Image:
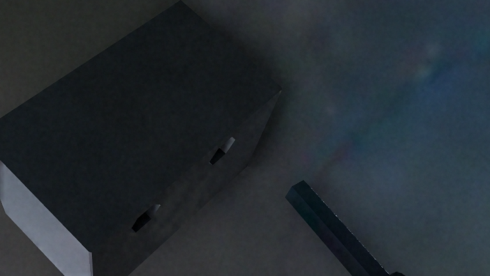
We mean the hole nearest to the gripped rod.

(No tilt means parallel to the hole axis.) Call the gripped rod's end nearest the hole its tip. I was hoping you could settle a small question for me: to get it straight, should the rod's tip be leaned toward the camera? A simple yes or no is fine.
Yes
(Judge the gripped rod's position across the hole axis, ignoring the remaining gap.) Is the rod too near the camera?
No
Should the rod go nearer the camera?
Yes
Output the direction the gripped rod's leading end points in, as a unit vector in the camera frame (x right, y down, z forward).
[-0.56, -0.64, 0.53]
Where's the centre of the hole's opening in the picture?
(222, 151)
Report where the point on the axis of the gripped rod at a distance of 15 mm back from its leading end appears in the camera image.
(331, 230)
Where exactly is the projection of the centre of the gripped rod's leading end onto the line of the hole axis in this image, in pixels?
(281, 205)
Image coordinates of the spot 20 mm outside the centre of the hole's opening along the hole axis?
(275, 200)
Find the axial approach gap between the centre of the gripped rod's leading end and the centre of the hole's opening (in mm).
22.1
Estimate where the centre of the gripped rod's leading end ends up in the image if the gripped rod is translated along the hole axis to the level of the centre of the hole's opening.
(238, 137)
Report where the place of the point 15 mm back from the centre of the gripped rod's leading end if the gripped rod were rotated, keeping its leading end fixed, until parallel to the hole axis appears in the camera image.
(338, 228)
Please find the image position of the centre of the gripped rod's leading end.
(296, 190)
